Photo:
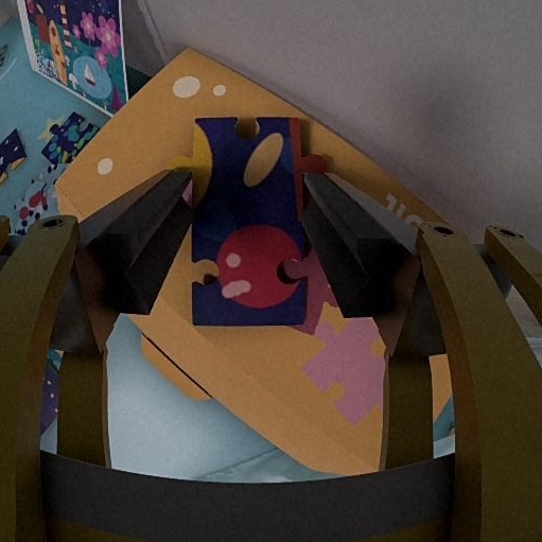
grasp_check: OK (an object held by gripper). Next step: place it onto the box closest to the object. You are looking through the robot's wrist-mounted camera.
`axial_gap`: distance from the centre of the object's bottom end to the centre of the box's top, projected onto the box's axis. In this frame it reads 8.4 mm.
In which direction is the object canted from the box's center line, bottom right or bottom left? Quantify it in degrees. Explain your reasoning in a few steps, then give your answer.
Bottom at (247, 217)
10 mm back along its center line: (247, 214)
If it were straight, that would be at (245, 210)
The difference has a component of 1.9 px right
At about 2.62 px/mm, that's 1.9 / 2.62 = 0.7 mm
Its top leans asin(0.7 / 10) = 4° that way, so its bottom points left
So: 4° left
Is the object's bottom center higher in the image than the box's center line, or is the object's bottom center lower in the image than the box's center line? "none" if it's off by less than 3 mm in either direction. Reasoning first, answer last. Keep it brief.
Bottom at (247, 217), box at (283, 237)
Gap along the axis ≈ 8.4 mm
Pushed straight on, it lands at (248, 222)
Its miss has a component of 14.6 px toward the top of the picture
Scale that way ≈ 2.25 px/mm
Offset = 14.6 / 2.25 = 6.5 mm
So: higher
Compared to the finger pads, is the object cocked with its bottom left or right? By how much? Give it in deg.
Can't tell exactly from this view: probably between 29° left and 22° right. I'd look again from closer, or from another side.
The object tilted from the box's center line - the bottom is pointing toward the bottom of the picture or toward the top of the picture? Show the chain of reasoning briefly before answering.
Bottom at (247, 217)
10 mm back along its center line: (247, 214)
If it were straight, that would be at (245, 210)
The difference has a component of 3.6 px toward the bottom of the picture
At about 2.52 px/mm, that's 3.6 / 2.52 = 1.4 mm
Its top leans asin(1.4 / 10) = 8° that way, so its bottom points toward the top of the picture
So: up
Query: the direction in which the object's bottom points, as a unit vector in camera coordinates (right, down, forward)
[-0.01, 0.07, 1.00]
